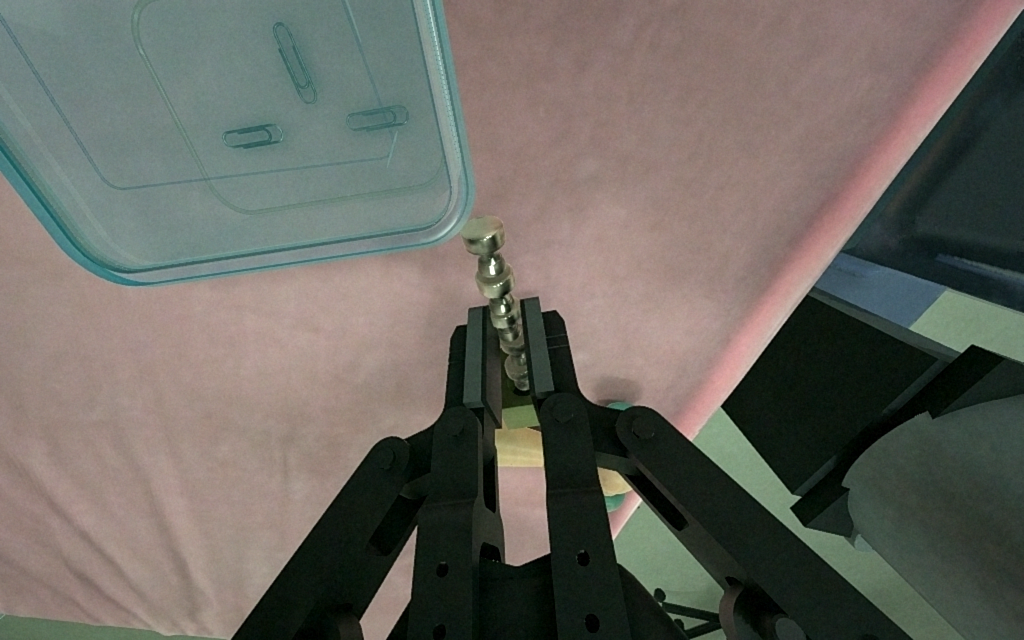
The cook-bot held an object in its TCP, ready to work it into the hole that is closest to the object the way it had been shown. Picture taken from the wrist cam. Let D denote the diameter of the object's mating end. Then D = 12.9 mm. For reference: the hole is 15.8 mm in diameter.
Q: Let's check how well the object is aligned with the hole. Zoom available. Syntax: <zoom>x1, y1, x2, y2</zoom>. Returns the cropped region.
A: <zoom>470, 310, 600, 440</zoom>
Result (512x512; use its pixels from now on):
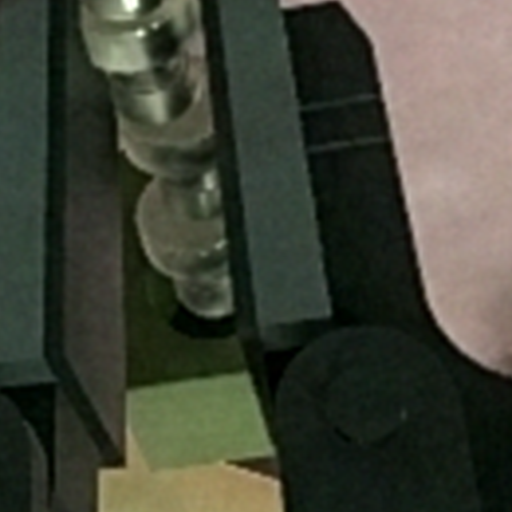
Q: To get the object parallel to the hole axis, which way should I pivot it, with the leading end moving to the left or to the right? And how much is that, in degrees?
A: 2° left
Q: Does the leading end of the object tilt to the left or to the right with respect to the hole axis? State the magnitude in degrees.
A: 2° right
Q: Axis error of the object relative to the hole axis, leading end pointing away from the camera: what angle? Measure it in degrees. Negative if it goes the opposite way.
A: -14
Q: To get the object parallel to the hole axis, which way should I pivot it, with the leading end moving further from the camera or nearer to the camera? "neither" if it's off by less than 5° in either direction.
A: further
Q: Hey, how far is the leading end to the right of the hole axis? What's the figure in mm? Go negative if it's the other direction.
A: +0.6
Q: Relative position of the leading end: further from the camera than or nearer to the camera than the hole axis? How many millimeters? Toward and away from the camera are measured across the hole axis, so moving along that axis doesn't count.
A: 3.6 mm nearer
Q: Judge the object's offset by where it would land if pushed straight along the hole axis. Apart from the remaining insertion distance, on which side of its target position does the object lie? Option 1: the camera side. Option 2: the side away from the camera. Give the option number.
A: 1
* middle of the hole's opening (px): (210, 276)
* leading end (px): (218, 288)
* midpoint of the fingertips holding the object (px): (156, 91)
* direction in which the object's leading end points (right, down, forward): [0.19, 0.68, 0.70]
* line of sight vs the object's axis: 34°
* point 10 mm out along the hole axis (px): (203, 245)
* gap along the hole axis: 5.2 mm
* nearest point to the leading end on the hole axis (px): (206, 261)
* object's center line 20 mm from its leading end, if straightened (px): (203, 220)
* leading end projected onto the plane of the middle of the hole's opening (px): (221, 303)
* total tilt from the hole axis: 14°
